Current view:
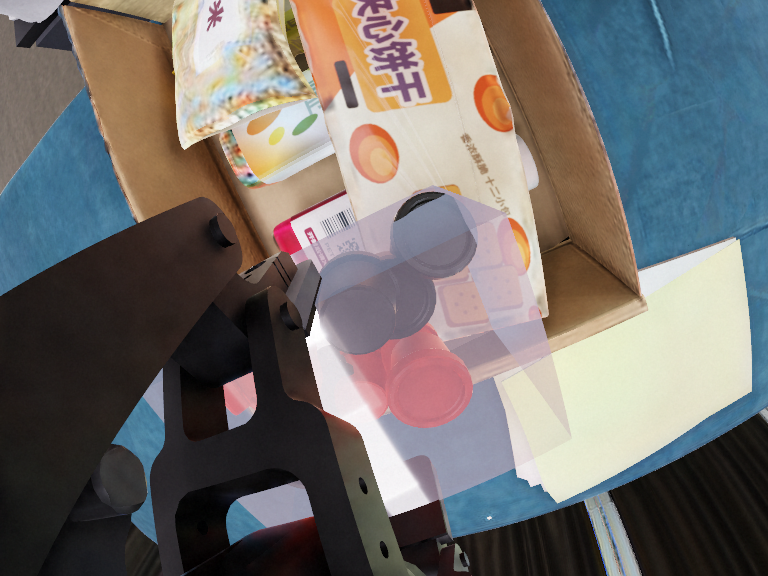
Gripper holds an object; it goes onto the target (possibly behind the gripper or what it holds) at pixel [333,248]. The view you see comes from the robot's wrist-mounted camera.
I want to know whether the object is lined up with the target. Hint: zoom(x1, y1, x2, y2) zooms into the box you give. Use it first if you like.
zoom(110, 100, 530, 520)
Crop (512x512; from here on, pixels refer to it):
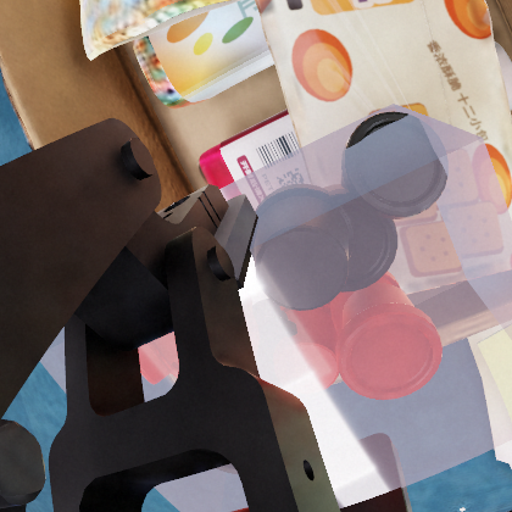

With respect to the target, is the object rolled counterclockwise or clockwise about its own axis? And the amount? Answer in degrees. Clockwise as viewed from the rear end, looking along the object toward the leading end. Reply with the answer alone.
1° counterclockwise

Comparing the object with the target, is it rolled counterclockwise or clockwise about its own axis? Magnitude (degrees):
1° counterclockwise

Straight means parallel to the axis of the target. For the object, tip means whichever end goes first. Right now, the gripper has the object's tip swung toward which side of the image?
Left

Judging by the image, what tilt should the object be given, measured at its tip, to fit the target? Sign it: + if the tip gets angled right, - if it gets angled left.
10°

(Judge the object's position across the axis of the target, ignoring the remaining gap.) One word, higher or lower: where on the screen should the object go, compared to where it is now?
higher

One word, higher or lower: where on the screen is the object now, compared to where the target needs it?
lower

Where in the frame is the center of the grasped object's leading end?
[307, 258]

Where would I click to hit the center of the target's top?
[271, 181]

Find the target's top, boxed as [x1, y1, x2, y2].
[202, 112, 334, 240]

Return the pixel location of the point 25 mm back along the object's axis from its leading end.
[308, 287]

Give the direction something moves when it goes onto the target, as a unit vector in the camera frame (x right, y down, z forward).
[0.11, -0.34, 0.93]

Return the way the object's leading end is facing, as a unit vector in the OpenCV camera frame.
[-0.07, -0.33, 0.94]

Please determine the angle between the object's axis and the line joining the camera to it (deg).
23

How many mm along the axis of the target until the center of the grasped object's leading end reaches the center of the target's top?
76.2 mm

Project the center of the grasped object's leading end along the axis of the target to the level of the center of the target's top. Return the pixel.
[330, 201]
